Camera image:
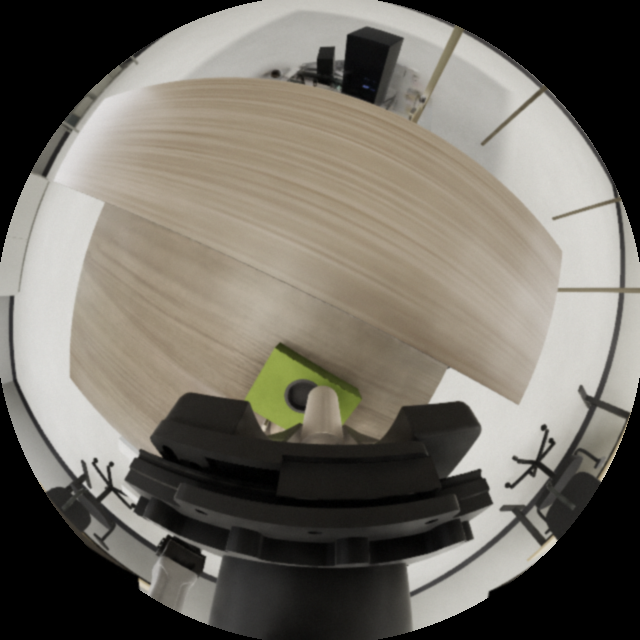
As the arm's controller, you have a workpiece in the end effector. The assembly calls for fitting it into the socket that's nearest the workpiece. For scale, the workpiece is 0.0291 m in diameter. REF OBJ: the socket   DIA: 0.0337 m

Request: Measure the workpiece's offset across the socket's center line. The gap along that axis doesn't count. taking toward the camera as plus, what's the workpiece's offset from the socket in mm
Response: +6.4 mm
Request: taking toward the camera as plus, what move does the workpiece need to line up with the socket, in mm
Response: -6.4 mm
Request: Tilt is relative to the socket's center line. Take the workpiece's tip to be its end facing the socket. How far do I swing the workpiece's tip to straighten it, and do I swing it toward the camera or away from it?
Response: 3°, toward the camera
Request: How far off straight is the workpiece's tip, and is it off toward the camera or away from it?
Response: 3°, away from the camera
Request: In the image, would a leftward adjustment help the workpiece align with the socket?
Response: Yes
